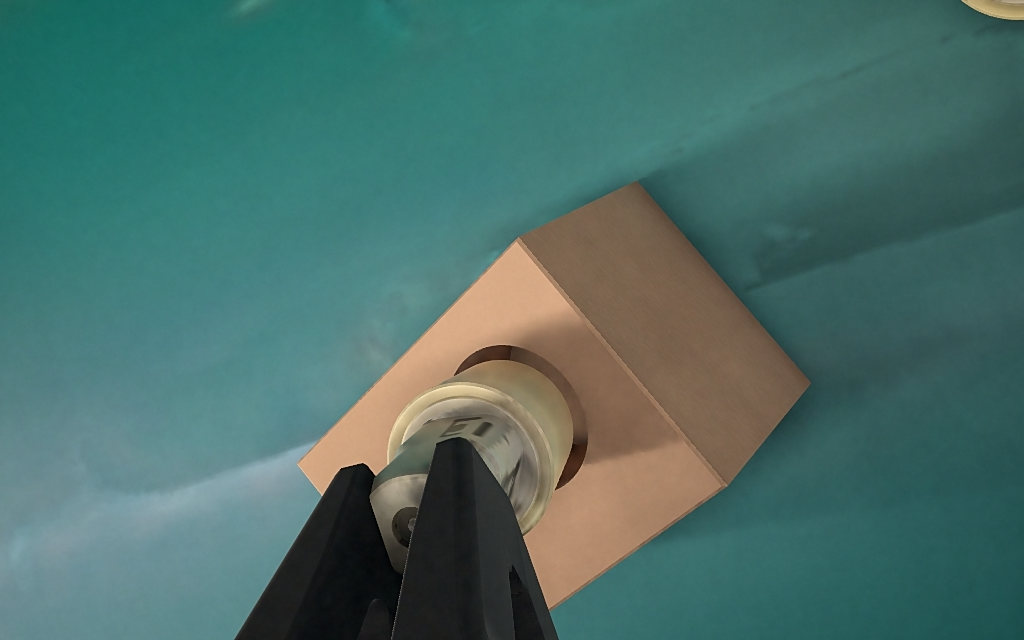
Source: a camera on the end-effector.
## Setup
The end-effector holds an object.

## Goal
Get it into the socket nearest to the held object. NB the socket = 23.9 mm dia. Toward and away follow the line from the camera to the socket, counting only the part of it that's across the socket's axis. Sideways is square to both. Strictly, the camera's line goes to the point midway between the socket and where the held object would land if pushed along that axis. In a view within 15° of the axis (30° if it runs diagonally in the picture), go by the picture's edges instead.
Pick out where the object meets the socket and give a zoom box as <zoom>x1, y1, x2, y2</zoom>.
<zoom>330, 300, 670, 640</zoom>
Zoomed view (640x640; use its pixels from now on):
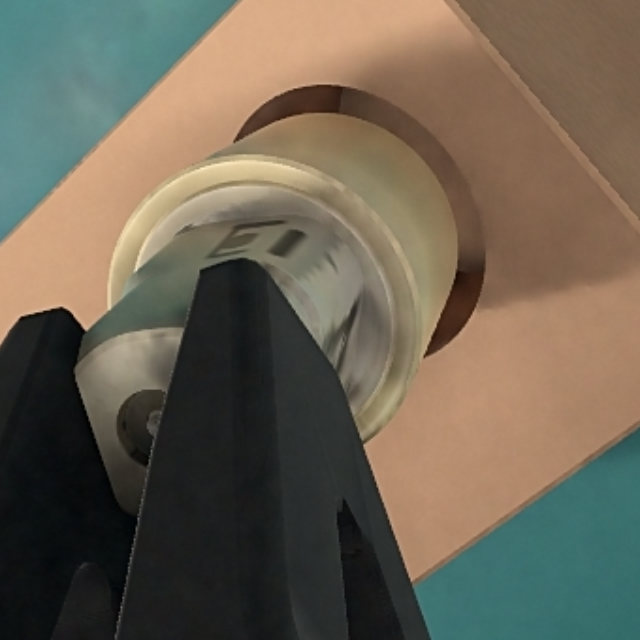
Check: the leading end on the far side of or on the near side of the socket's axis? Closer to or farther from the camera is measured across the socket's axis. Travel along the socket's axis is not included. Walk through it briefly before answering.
Leading end at (332, 237), socket at (350, 227)
Gap along the axis ≈ 5.4 mm
Pushed straight in, it lands at (365, 212)
Its miss has a component of 21.4 px to the near side
Scale that way ≈ 10.16 px/mm
Offset = 21.4 / 10.16 = 2.1 mm
Answer: near side
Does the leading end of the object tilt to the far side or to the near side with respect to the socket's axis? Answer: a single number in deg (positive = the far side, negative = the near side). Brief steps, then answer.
Leading end at (332, 237)
10 mm back along its center line: (297, 275)
If it were straight, that would be at (265, 287)
The difference has a component of 29.8 px to the near side
At about 10.71 px/mm, that's 29.8 / 10.71 = 2.8 mm
Its back end leans asin(2.8 / 10) = 16° that way, so its leading end points to the far side
Answer: 16
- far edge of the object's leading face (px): (237, 311)
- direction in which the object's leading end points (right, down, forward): [0.24, -0.18, 0.95]
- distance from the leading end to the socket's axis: 2.1 mm
